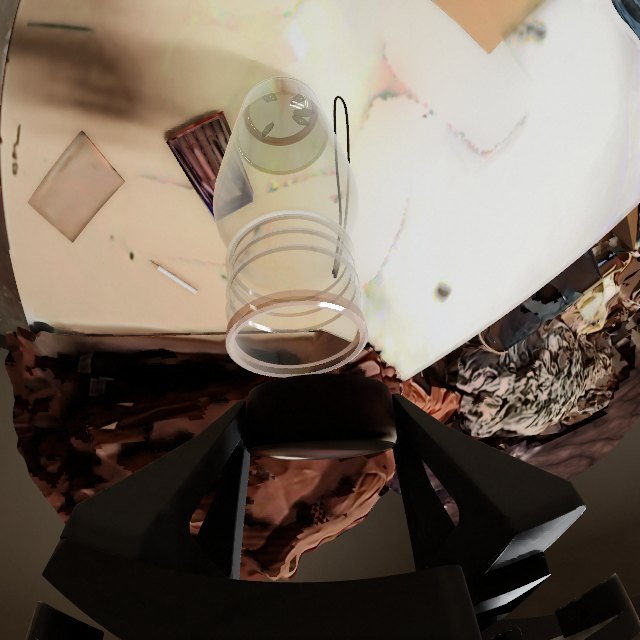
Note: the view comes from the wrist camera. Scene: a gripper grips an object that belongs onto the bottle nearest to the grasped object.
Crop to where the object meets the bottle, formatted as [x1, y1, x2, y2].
[220, 280, 470, 530]
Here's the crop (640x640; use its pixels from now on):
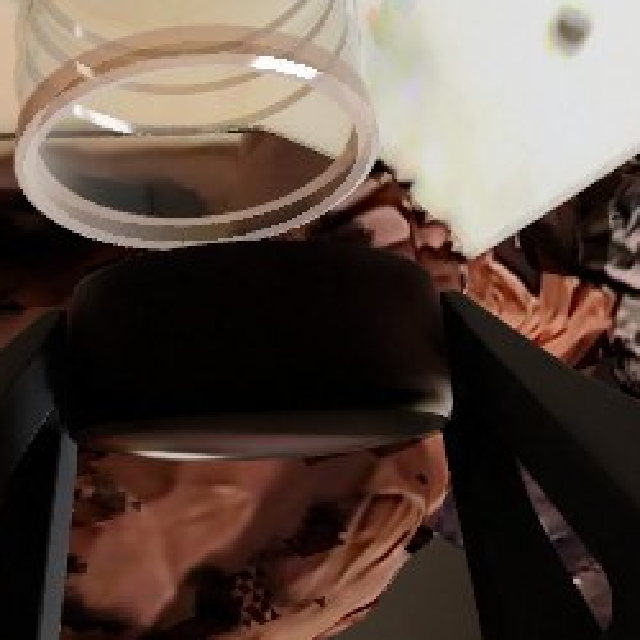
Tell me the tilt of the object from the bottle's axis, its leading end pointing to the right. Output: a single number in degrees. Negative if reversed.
+4
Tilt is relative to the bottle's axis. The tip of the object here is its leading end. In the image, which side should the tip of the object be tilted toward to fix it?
Left
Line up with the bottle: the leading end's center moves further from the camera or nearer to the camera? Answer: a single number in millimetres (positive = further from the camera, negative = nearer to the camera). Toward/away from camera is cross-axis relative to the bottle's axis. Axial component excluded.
-23.3
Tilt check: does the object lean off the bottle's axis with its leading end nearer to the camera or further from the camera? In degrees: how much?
Nearer, 4°
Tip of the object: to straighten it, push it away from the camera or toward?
Away
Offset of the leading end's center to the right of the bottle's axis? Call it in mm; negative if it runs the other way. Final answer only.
+5.3
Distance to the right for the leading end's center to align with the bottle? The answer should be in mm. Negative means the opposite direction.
-5.3
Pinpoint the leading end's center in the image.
(253,305)
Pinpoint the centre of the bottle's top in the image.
(198,173)
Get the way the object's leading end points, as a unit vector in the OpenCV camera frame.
[-0.05, -0.85, 0.52]
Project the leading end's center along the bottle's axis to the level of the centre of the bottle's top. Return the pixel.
(246,247)
